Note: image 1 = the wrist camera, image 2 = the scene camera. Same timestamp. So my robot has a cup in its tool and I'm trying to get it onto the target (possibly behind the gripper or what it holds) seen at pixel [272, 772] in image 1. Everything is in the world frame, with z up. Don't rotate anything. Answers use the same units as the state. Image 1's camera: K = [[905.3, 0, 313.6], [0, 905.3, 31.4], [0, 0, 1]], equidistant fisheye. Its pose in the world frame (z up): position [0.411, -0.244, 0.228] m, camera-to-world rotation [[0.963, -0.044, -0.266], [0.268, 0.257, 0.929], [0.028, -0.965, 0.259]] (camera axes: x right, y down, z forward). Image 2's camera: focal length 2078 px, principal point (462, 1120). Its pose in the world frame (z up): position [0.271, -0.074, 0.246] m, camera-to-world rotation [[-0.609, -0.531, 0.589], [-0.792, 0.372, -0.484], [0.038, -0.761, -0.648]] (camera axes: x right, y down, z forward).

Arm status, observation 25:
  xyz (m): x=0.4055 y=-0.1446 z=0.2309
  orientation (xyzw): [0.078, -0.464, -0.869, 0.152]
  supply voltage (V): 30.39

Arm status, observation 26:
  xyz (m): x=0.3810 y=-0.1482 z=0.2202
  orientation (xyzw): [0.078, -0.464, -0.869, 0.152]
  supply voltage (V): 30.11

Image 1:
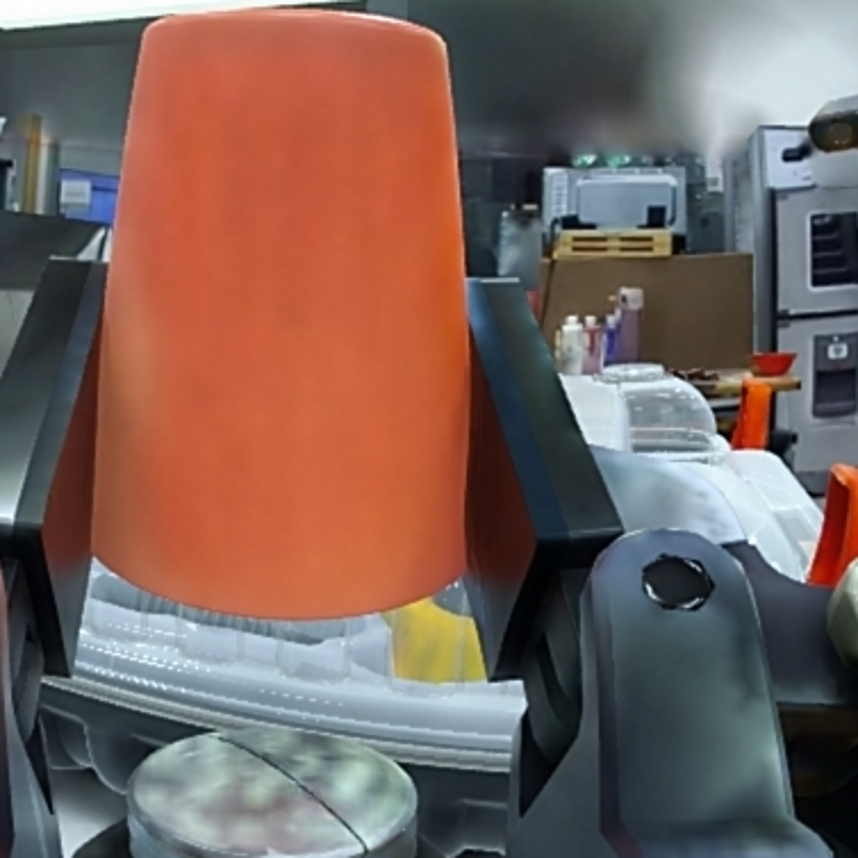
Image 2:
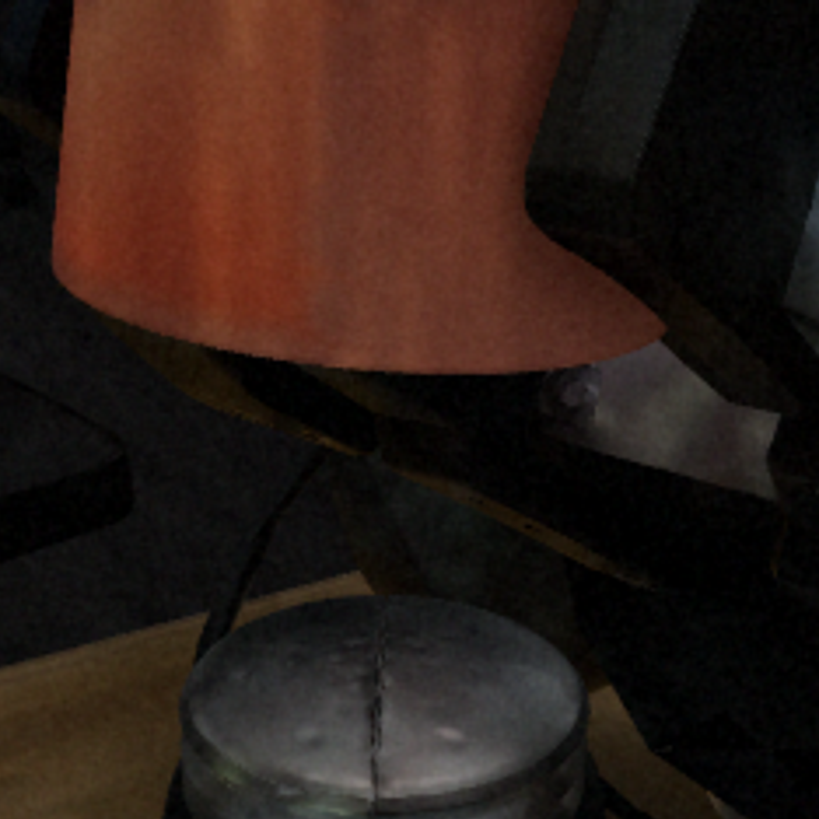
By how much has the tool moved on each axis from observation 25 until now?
x=-0.0245 y=-0.0036 z=-0.0107

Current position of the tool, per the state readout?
x=0.3810 y=-0.1482 z=0.2202

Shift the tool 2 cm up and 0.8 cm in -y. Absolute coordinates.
x=0.3810 y=-0.1562 z=0.2402

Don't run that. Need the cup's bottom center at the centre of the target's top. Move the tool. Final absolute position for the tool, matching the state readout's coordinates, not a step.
x=0.3821 y=-0.1520 z=0.1926
